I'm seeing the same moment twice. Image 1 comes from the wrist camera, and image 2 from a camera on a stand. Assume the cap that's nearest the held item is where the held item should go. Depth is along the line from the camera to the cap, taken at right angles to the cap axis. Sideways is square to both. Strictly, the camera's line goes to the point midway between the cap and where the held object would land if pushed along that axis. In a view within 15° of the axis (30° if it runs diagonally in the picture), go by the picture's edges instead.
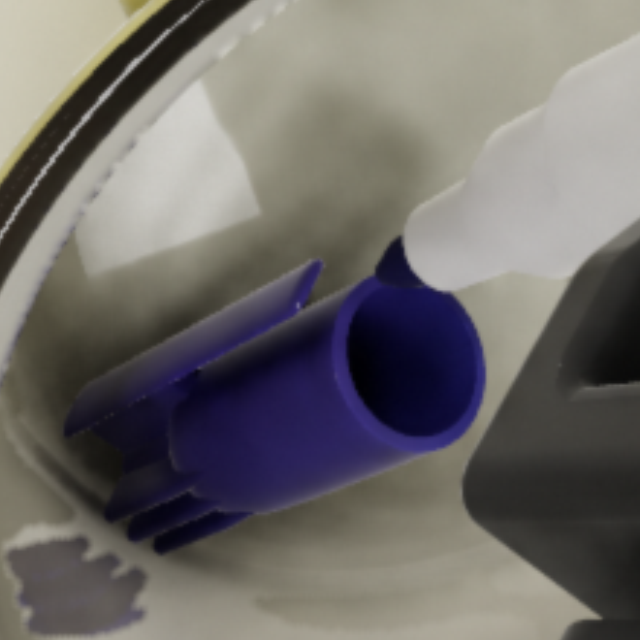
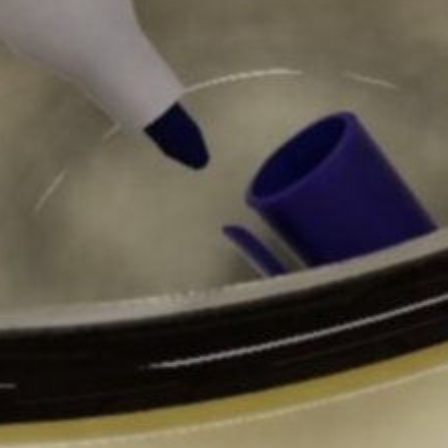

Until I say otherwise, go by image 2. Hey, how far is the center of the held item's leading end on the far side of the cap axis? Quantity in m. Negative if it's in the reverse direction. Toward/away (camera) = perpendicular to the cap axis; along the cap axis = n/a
-0.0033
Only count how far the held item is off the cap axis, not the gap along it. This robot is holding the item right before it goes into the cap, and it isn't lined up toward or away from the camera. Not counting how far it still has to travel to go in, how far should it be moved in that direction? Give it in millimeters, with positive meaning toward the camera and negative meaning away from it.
-3.3 mm
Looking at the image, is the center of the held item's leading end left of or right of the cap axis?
left
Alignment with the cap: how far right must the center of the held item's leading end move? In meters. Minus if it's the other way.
0.0083
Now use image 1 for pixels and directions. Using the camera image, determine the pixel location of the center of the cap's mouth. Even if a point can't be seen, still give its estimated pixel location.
(413, 358)
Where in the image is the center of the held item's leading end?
(381, 275)
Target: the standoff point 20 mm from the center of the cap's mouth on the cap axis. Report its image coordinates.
(569, 288)
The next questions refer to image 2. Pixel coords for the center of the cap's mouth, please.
(298, 156)
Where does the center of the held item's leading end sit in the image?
(205, 167)
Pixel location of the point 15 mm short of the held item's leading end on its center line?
(104, 52)
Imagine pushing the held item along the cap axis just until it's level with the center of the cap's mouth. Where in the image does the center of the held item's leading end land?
(246, 213)
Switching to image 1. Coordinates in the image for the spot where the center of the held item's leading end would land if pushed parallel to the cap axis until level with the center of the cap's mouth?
(331, 299)
